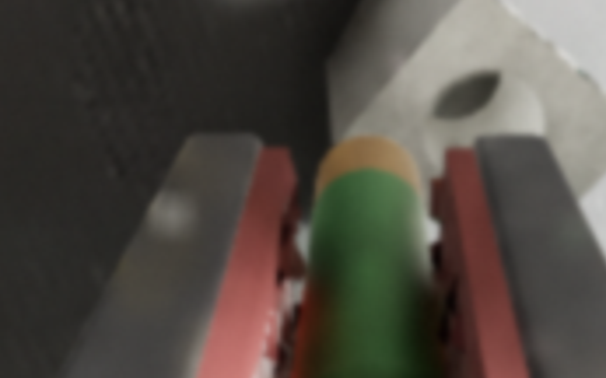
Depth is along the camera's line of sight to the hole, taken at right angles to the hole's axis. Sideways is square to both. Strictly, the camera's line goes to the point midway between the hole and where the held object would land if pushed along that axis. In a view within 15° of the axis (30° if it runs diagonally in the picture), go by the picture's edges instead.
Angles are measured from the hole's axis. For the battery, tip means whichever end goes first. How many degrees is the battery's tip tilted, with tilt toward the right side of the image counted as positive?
3°

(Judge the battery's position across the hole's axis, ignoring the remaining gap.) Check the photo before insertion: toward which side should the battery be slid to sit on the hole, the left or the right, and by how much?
The right, 13 mm
